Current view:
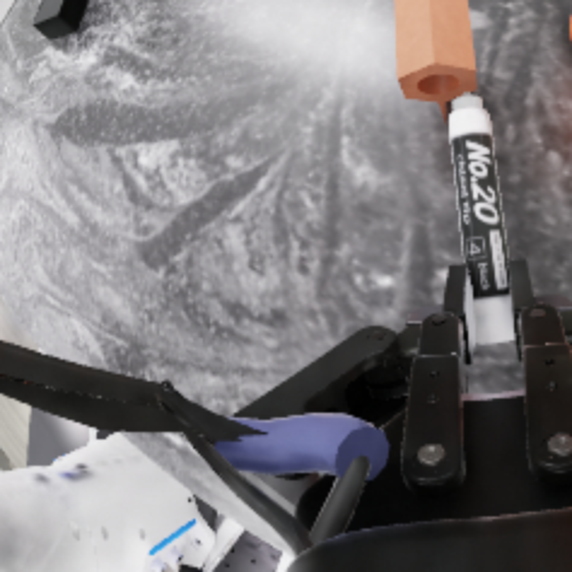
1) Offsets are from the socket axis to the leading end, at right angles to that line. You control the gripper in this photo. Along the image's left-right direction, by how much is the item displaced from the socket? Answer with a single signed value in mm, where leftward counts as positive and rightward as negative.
-11 mm
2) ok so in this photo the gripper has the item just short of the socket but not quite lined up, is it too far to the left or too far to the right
too far to the right
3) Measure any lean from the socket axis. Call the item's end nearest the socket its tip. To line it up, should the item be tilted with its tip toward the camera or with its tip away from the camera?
Tilt it 4° with its tip away from the camera.
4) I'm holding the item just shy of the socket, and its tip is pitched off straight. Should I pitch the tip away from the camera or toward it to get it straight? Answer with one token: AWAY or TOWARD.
AWAY
